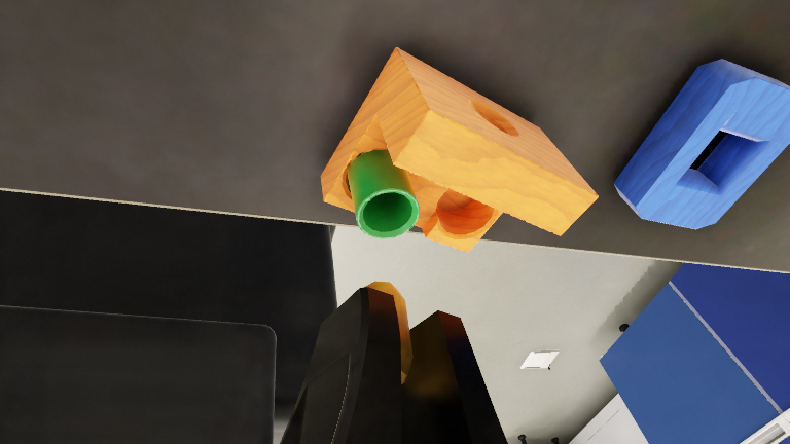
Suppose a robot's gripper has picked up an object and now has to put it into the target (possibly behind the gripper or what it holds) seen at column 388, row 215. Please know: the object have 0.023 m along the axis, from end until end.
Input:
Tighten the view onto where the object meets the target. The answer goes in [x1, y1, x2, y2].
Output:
[260, 150, 460, 350]
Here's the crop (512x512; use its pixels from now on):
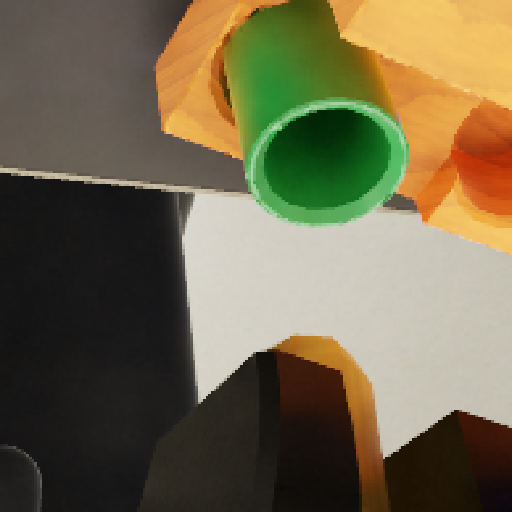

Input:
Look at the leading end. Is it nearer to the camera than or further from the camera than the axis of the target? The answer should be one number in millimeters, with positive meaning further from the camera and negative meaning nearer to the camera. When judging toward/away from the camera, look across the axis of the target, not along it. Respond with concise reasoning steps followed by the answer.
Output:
Leading end at [305, 362], target at [329, 167]
Gap along the axis ≈ 25.4 mm
Pushed straight in, it lands at [267, 190]
Its miss has a component of 7.9 px further from the camera
Scale that way ≈ 6.99 px/mm
Offset = 7.9 / 6.99 = 1.1 mm
Final answer: 1.1

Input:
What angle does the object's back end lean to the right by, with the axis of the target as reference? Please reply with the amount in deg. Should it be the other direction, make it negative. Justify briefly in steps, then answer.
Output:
Leading end at [305, 362]
10 mm back along its center line: [312, 450]
If it were straight, that would be at [323, 447]
The difference has a component of 11.5 px to the left
At about 11.52 px/mm, that's 11.5 / 11.52 = 1.0 mm
Its back end leans asin(1.0 / 10) = 6° that way, so its leading end points to the right
Final answer: -6

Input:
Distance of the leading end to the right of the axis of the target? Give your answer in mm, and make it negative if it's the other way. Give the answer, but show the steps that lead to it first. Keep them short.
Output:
Leading end at [305, 362], target at [329, 167]
Gap along the axis ≈ 25.4 mm
Pushed straight in, it lands at [267, 190]
Its miss has a component of 65.7 px to the left
Scale that way ≈ 9.21 px/mm
Offset = 65.7 / 9.21 = 7.1 mm
Final answer: -7.1
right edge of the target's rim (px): [398, 149]
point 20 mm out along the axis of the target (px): [366, 295]
